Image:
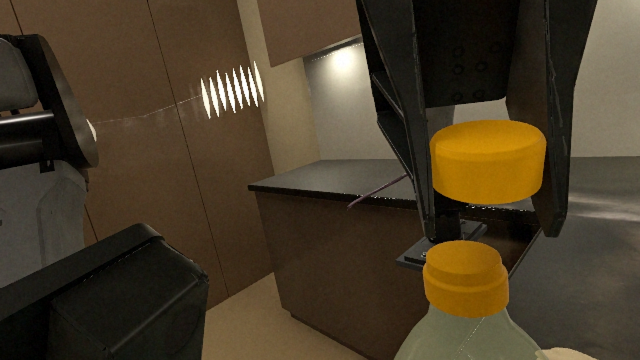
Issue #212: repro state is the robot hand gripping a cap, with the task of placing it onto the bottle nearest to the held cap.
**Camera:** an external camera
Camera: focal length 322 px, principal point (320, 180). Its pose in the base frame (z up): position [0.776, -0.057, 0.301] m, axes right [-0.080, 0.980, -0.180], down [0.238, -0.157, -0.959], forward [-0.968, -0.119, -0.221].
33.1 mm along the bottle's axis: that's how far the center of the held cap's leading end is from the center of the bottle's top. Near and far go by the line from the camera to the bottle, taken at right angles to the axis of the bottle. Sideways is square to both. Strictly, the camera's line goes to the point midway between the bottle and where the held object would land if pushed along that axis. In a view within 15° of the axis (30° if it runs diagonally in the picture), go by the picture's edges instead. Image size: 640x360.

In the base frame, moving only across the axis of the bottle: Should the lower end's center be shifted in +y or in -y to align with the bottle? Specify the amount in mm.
-y, 5.5 mm
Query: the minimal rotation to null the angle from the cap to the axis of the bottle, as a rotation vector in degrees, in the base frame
[0, -12, 0]
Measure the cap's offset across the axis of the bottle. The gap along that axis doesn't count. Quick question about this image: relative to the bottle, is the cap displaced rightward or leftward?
It's displaced rightward.
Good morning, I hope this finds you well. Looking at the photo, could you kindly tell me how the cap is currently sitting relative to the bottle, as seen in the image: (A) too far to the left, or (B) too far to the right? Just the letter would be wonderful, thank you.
B
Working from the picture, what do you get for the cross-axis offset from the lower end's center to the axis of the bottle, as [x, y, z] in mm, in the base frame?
[-11.7, -5.5, 0.0]
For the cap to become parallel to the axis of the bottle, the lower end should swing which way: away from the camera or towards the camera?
Towards
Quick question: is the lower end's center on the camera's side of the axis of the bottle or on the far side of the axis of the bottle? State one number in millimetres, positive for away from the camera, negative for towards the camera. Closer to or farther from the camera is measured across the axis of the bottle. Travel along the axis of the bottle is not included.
-9.4
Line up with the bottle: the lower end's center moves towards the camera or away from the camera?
Away
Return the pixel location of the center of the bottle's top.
(461, 255)
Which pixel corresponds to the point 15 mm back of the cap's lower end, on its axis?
(483, 137)
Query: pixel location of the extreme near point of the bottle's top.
(461, 273)
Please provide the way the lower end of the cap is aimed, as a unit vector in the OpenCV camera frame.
[0.19, 0.89, 0.41]
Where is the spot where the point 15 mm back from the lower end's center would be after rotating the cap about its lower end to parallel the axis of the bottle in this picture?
(479, 135)
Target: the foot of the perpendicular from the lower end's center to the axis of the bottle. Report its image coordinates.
(454, 174)
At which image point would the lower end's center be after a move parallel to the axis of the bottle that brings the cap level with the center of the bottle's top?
(488, 268)
